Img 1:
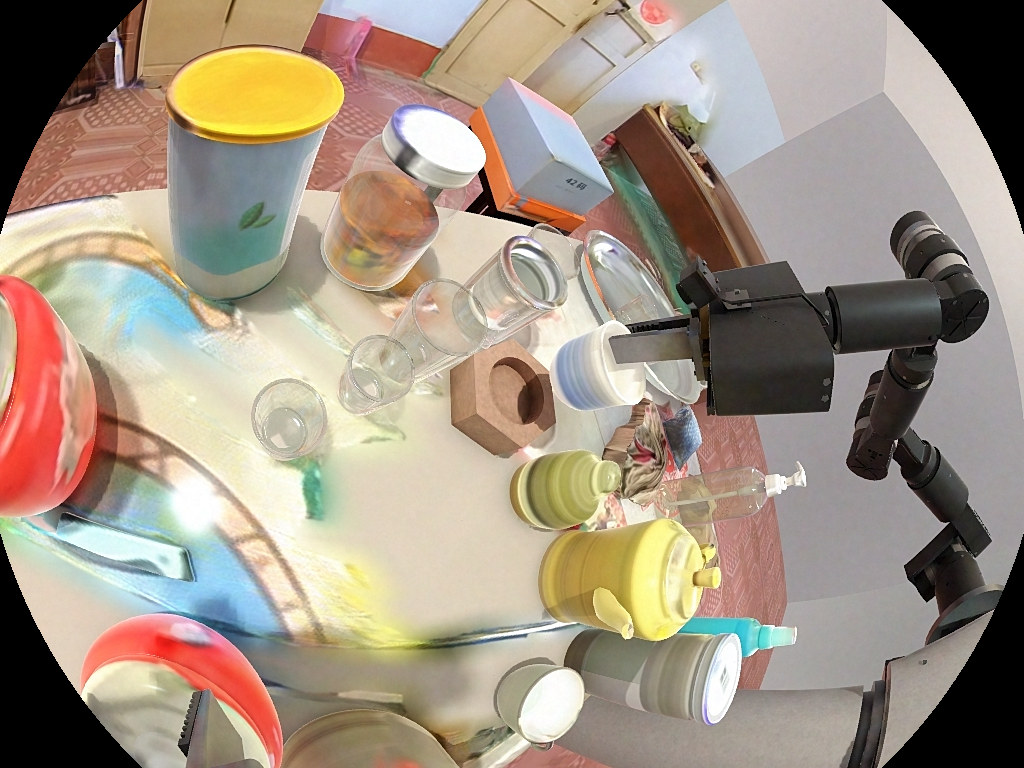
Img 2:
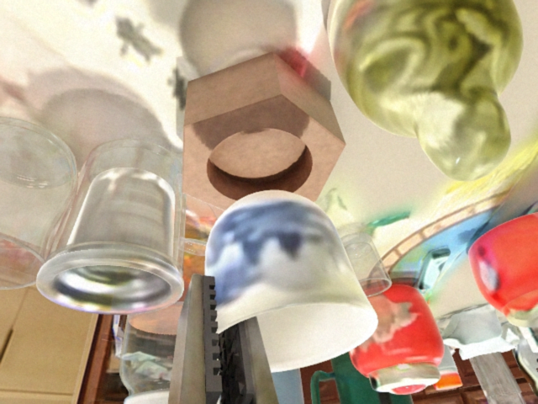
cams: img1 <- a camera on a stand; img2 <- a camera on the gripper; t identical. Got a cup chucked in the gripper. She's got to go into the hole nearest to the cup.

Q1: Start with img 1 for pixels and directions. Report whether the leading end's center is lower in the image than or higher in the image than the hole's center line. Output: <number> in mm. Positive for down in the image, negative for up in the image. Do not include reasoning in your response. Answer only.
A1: 8.7
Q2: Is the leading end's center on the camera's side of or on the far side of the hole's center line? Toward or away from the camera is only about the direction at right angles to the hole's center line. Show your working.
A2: Img 1: leading end at (565, 380), hole at (517, 390)
Img 2: leading end at (266, 219), hole at (260, 170)
Let g be the gap along the axis, d the offset away from img 1's camera, and s the offset downward in img 1
s ≈ 8.7 mm
In img 1 it looks 38.3 mm out along the axis: 0.7 g + 0.72 d - 0.01 s = 38.3
In img 2 it looks 23.4 mm out along the axis: 0.72 g - 0.53 d - 0.44 s = 23.4
Solving: g = 44.9 mm, d = 9.6 mm
=> Far side
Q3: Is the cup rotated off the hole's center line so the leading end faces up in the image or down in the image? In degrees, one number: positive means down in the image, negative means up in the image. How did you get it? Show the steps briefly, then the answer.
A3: Leading end at (565, 380)
50 mm back along its center line: (617, 364)
If it were straight, that would be at (614, 358)
The difference has a component of 6.5 px down in the image
At about 1.37 px/mm, that's 6.5 / 1.37 = 4.7 mm
Its tail end leans asin(4.7 / 50) = 5° that way, so its leading end points up in the image
=> -5
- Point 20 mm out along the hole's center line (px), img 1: (533, 383)
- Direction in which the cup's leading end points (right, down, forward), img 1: [-0.67, 0.23, 0.70]
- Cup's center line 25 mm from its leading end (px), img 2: (275, 265)
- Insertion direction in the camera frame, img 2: [-0.10, -0.78, 0.62]
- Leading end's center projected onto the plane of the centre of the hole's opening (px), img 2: (259, 153)
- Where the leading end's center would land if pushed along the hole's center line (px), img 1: (529, 395)
